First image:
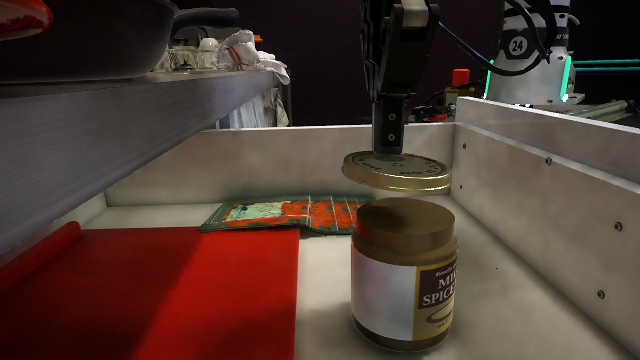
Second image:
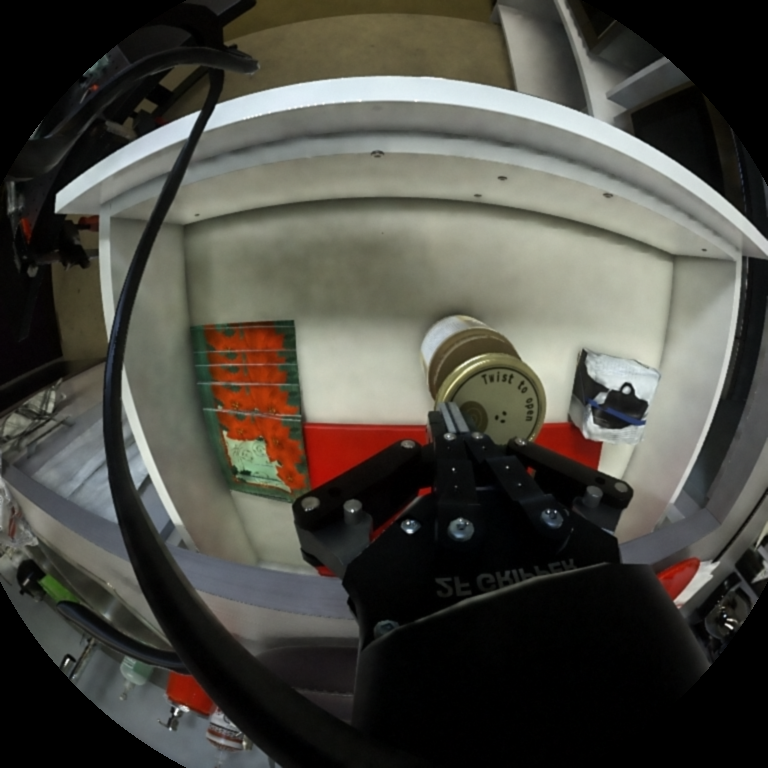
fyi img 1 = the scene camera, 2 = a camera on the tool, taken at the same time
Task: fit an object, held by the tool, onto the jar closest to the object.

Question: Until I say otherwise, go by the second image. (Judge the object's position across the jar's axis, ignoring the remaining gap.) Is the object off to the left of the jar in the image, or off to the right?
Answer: It's off to the left.

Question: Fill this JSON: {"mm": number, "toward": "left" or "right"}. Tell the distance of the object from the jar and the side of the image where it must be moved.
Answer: {"mm": 1.9, "toward": "right"}

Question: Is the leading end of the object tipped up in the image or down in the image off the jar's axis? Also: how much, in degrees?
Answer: Down, 5 degrees

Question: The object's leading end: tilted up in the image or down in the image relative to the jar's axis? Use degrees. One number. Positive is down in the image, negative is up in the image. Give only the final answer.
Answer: 5

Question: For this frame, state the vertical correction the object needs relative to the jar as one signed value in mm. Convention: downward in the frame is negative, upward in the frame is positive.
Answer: +7.0 mm

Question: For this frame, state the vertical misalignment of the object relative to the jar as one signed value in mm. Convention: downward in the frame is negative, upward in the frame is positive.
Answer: -7.0 mm

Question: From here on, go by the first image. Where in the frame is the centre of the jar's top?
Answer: (404, 214)

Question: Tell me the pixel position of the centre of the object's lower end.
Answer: (395, 175)

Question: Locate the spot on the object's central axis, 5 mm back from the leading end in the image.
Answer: (396, 168)

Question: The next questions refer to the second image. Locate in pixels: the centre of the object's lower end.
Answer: (490, 411)

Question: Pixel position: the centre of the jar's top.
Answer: (482, 384)

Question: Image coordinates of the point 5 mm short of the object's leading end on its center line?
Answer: (493, 414)

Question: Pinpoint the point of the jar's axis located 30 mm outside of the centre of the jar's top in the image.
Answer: (496, 402)

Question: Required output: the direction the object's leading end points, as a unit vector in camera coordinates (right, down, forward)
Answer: [0.01, -0.27, 0.96]

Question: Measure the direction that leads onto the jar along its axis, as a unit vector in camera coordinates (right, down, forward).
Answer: [0.02, -0.36, 0.93]

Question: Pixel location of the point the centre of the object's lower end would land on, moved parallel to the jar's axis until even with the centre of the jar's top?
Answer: (479, 394)

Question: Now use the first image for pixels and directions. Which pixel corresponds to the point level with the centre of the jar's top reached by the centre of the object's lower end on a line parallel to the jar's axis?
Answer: (393, 213)
